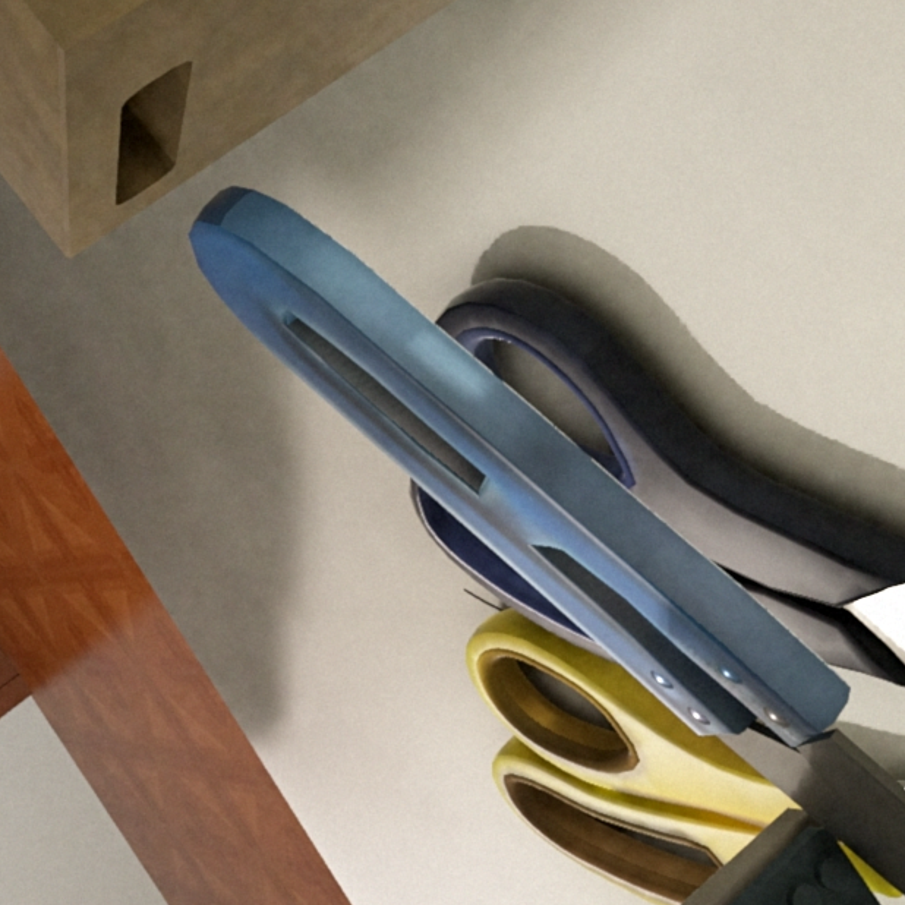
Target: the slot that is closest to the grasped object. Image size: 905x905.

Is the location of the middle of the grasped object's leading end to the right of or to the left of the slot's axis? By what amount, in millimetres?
left, 0.5 mm

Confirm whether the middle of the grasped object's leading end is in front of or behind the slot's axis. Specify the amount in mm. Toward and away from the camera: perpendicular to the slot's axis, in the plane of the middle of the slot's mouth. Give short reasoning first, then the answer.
Leading end at (201, 211), slot at (150, 139)
Gap along the axis ≈ 9.7 mm
Pushed straight in, it lands at (137, 131)
Its miss has a component of 13.8 px toward the viewer
Scale that way ≈ 3.38 px/mm
Offset = 13.8 / 3.38 = 4.1 mm
Answer: in front, 4.1 mm

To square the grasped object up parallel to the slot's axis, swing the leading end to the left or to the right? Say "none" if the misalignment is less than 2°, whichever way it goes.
right

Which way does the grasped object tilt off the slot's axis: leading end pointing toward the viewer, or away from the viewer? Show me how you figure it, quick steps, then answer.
If it were straight, the grasped object would be seen about 76° from end-on
It's seen about 78° from end-on
Its tail end leans 78 - 76 = 2° away from the viewer, so its leading end points toward the viewer
Answer: toward
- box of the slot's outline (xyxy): [114, 54, 194, 210]
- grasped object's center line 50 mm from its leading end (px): (614, 574)
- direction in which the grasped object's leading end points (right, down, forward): [-0.75, -0.66, 0.05]
